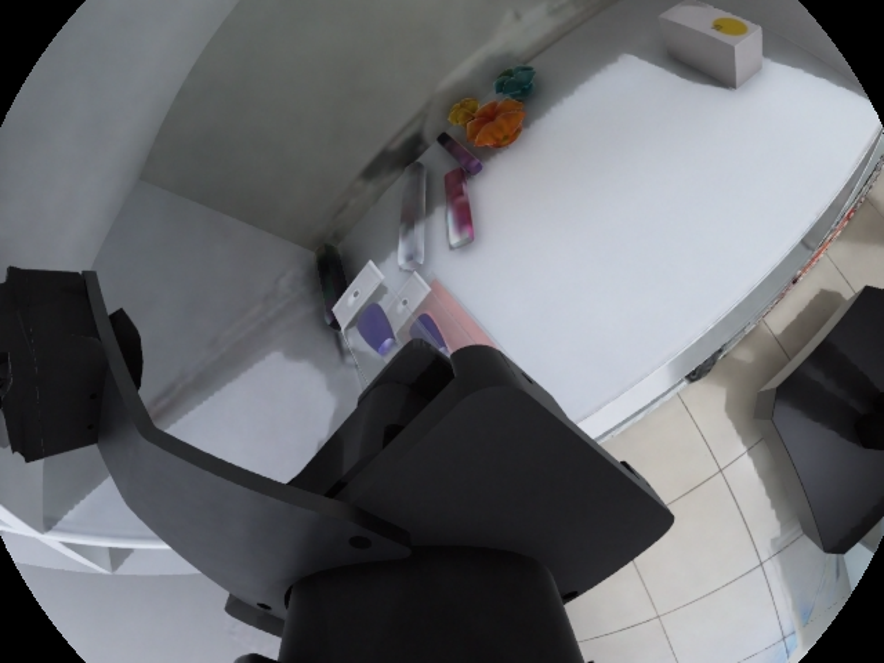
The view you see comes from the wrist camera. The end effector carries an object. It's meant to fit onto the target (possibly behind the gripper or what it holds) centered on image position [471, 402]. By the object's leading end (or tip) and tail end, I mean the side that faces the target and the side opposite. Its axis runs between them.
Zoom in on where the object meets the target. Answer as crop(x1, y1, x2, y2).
crop(170, 133, 700, 663)
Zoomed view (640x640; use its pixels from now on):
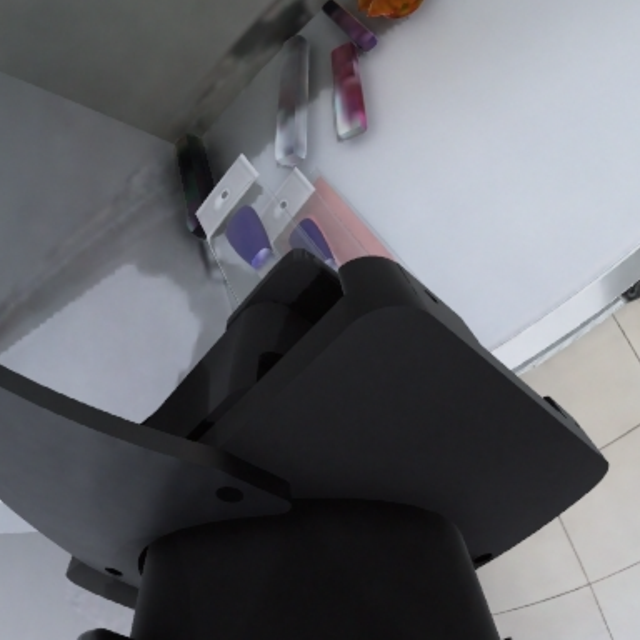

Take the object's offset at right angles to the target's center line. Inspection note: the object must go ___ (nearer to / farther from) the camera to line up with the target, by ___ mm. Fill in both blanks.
Nearer to, 9.0 mm

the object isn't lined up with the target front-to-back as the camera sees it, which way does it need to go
forward, toward the camera
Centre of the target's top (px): (364,325)

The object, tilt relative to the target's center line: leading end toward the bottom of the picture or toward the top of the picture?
Down

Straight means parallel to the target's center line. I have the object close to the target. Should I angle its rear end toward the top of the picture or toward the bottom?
Bottom

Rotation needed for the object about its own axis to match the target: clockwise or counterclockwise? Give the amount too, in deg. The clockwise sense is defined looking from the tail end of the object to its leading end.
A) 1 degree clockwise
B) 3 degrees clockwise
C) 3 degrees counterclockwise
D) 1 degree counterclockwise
B

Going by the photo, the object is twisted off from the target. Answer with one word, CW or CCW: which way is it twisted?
CCW
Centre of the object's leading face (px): (298,304)
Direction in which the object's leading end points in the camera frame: [0.56, 0.31, 0.77]
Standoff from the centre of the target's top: 36.9 mm
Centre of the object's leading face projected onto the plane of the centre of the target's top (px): (349,311)

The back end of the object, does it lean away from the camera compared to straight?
No

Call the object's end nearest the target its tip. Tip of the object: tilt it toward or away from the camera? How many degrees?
Toward, 2°
